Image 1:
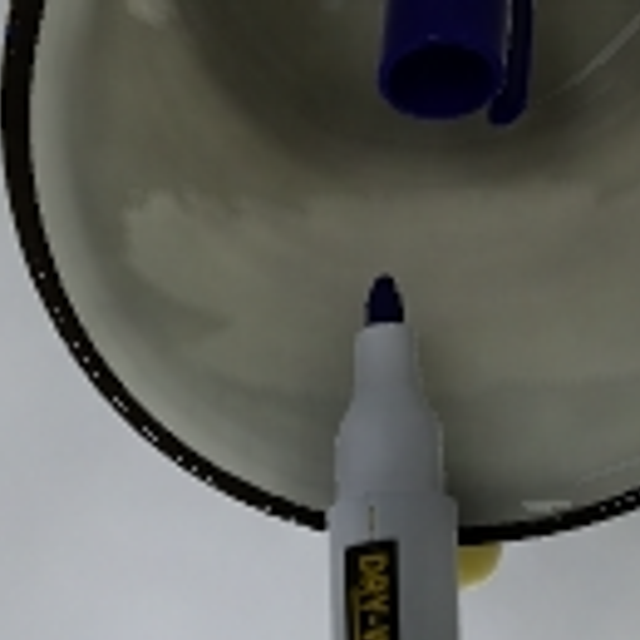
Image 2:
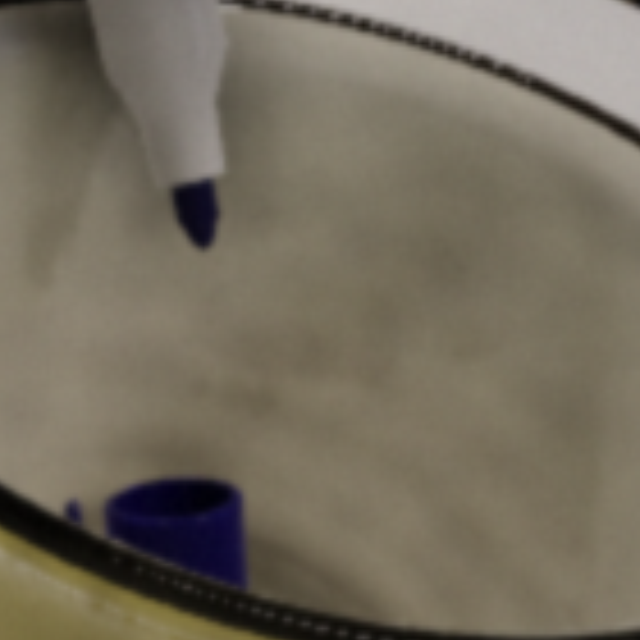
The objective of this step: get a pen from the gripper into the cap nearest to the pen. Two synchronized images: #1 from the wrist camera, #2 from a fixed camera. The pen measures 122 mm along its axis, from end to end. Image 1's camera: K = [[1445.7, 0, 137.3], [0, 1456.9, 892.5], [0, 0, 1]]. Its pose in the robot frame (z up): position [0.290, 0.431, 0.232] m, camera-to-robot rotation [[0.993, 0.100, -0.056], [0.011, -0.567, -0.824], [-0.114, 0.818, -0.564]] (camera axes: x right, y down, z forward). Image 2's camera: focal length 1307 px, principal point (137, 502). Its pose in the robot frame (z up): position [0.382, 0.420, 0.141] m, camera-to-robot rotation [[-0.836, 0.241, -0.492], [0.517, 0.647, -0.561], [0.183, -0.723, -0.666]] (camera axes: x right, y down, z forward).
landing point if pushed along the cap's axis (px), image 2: (223, 492)
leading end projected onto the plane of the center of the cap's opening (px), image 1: (403, 63)

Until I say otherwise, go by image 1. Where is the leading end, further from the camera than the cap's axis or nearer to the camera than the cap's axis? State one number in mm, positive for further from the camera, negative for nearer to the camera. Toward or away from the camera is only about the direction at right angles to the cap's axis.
-3

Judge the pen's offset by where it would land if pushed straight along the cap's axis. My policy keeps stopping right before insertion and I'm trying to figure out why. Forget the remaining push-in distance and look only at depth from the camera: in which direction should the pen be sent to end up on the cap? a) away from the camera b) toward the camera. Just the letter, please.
a
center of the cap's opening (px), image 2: (172, 498)
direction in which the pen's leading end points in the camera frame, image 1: [-0.02, -1.00, 0.06]
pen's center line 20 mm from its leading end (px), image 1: (388, 439)
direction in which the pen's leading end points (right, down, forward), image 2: [0.22, 0.92, 0.33]
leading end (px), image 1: (383, 275)
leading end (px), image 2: (205, 249)
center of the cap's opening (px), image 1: (440, 81)

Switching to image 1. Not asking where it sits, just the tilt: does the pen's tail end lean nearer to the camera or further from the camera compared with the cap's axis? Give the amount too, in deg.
3.1 deg further
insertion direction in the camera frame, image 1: [0.10, -0.99, 0.09]
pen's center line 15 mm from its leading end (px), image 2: (175, 104)

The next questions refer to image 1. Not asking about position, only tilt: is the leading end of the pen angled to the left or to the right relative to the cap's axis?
left
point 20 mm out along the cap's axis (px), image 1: (426, 235)
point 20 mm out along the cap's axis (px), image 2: (157, 320)
